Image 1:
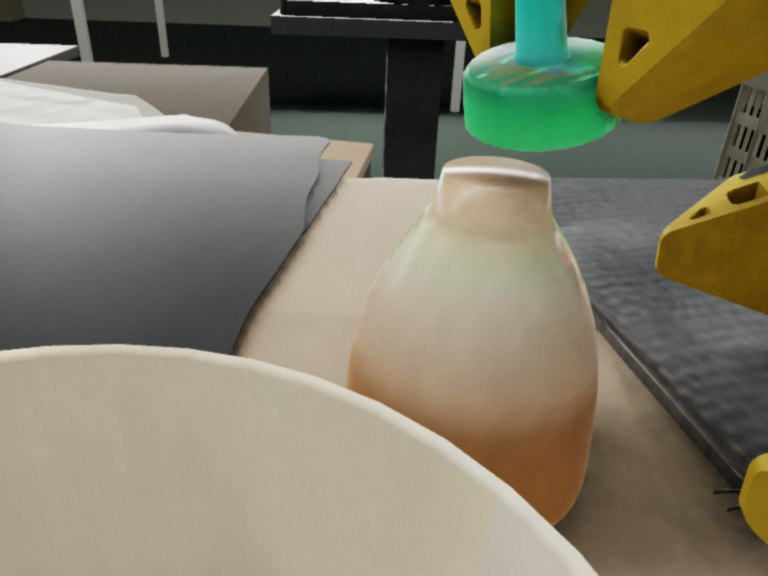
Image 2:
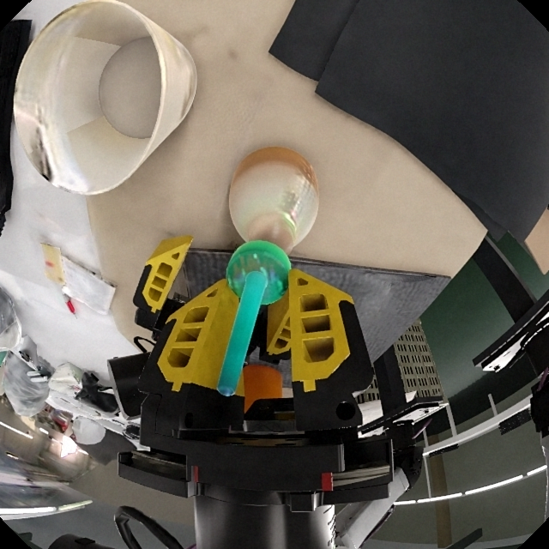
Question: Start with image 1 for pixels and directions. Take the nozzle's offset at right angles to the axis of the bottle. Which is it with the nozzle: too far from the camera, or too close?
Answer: Too close to the camera, 1 mm.
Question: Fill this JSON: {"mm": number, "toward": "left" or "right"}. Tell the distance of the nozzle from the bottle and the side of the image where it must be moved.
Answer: {"mm": 8, "toward": "left"}
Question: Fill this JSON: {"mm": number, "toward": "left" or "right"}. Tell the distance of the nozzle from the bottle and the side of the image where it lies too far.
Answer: {"mm": 8, "toward": "right"}
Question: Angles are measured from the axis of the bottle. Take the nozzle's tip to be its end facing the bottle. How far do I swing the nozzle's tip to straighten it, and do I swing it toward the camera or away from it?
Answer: 11°, toward the camera
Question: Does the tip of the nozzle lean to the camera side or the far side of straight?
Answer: It leans to the far side, by 11°.
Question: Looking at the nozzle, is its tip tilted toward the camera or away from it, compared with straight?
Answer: away
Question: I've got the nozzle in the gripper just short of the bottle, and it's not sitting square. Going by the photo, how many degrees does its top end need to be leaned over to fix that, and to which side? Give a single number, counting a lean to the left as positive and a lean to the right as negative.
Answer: -8°
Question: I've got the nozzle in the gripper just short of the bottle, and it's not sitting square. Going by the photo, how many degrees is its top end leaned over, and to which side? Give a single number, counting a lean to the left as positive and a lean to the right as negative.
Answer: 8°
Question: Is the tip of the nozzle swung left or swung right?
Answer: It's swung right.
